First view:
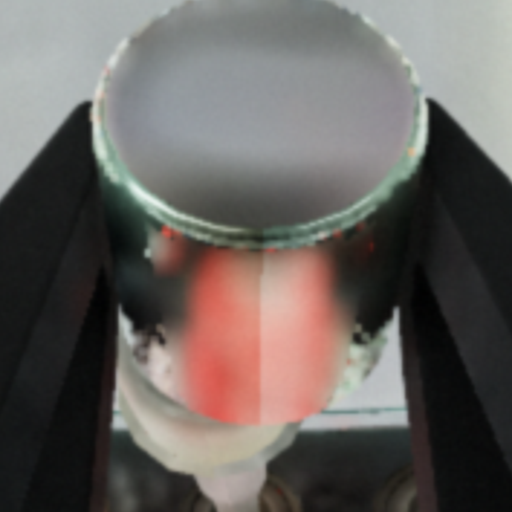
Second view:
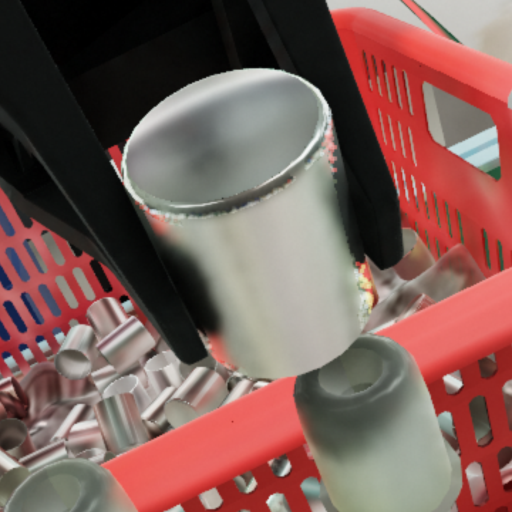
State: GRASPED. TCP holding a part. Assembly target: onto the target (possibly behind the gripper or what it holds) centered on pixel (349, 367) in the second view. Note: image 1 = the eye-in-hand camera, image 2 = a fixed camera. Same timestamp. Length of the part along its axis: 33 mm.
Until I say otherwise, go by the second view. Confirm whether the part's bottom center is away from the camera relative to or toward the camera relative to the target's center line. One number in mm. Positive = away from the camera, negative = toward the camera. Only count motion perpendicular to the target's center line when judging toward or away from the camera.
-0.3
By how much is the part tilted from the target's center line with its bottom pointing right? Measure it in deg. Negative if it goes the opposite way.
-1
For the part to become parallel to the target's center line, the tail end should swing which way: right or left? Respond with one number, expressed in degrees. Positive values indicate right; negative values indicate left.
-1
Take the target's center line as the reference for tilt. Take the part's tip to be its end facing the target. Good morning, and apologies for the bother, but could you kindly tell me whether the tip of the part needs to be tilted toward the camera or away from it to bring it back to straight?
Toward
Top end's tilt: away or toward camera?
toward
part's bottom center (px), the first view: (257, 306)
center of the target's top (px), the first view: (204, 337)
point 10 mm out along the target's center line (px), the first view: (200, 314)
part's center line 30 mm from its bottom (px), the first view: (259, 117)
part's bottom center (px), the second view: (283, 304)
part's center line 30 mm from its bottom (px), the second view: (225, 146)
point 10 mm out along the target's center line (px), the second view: (331, 318)
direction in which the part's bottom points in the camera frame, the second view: [0.30, 0.63, 0.72]
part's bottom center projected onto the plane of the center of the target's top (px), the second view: (314, 381)
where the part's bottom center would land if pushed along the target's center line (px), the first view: (257, 341)
